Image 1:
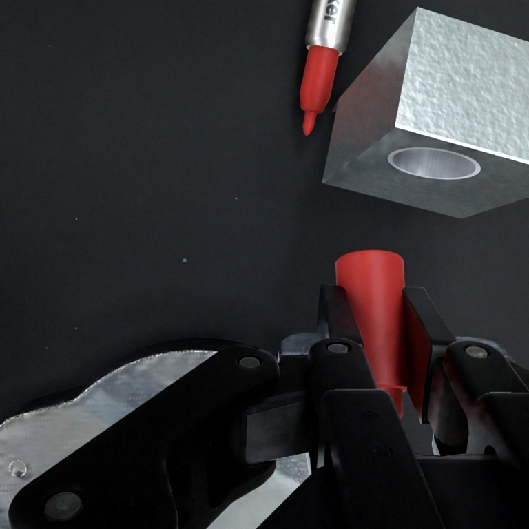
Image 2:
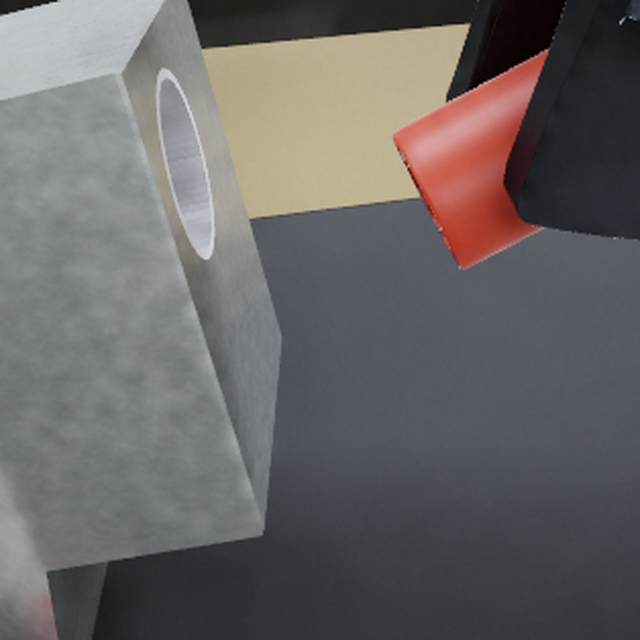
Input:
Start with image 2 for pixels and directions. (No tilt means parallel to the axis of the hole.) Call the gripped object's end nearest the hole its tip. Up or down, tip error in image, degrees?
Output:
Down 16°
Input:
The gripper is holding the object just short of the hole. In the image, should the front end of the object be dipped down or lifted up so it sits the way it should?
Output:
up
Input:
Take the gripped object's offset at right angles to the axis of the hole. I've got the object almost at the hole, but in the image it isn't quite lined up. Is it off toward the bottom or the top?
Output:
bottom
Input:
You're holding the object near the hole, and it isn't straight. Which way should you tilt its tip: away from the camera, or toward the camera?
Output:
away
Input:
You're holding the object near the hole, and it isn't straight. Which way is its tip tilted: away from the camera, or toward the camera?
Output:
toward
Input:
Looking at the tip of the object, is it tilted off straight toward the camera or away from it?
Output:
Toward
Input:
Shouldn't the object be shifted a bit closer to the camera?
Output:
No
